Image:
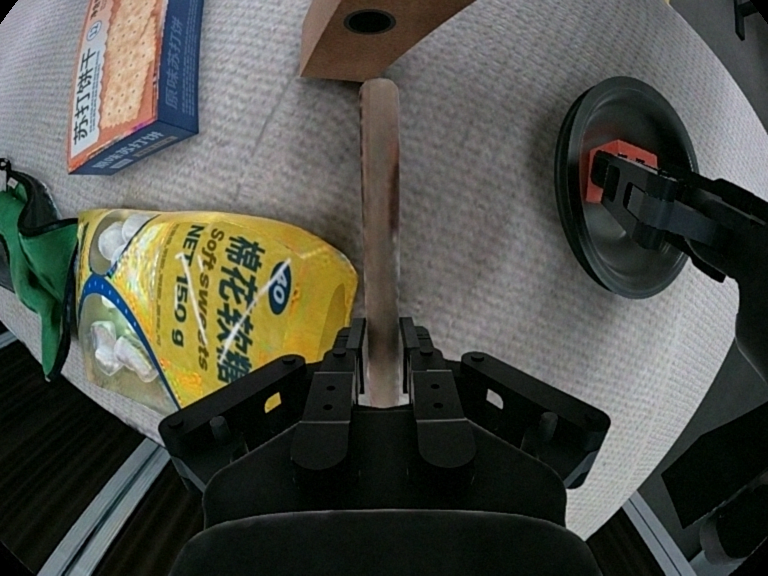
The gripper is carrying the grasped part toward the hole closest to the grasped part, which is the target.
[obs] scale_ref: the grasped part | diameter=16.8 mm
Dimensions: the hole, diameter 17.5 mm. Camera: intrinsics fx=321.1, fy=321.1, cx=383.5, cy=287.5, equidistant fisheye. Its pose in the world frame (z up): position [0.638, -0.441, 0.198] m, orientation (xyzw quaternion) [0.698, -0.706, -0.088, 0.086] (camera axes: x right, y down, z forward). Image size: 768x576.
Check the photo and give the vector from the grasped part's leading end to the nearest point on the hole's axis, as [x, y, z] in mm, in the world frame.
[0.0, 3.4, 8.3]

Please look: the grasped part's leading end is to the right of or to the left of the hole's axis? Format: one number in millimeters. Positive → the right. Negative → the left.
4

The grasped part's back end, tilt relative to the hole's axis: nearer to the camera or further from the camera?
further

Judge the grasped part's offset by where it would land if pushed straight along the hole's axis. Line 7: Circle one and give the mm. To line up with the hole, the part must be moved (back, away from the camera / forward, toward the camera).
Forward, toward the camera, 8 mm

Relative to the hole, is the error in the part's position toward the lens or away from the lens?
Away from the lens

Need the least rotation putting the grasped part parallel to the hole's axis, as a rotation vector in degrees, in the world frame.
[0, 7, 0]

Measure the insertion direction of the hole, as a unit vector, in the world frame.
[1.00, 0.00, 0.00]

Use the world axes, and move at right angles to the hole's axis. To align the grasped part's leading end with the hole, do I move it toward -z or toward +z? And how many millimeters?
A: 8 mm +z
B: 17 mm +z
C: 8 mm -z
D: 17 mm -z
A

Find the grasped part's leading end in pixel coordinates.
(378, 82)

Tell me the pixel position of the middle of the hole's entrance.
(369, 22)

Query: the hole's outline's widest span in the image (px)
42 px

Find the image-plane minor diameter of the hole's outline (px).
21 px

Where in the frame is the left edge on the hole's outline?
(348, 23)

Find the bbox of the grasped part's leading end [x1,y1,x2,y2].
[362, 77, 395, 85]

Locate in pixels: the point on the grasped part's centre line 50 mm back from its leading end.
(380, 195)

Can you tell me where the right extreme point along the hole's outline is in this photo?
(390, 22)

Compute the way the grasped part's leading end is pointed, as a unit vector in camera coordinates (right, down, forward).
[-0.01, -0.93, -0.36]

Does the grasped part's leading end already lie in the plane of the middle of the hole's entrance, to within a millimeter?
no

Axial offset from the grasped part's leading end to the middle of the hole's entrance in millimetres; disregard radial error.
26 mm

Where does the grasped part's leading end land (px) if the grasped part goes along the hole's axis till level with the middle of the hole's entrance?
(378, 31)
